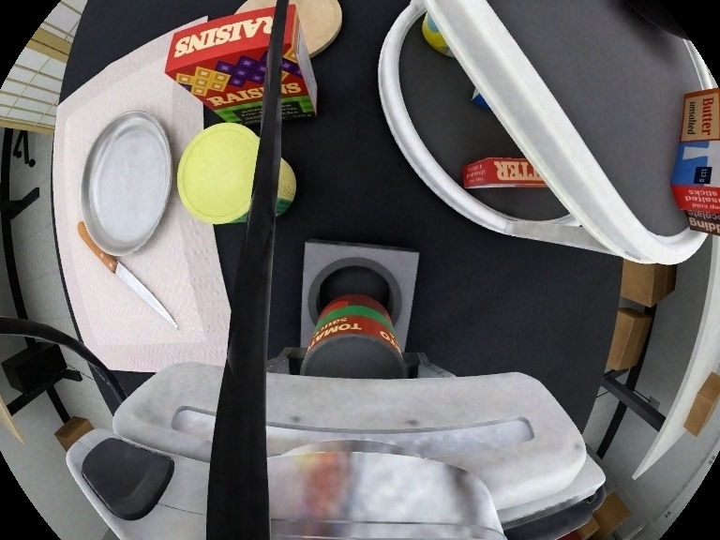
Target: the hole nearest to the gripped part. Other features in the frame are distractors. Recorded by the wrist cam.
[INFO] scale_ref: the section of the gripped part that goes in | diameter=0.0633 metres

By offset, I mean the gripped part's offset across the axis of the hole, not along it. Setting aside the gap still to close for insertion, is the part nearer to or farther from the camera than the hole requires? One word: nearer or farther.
farther
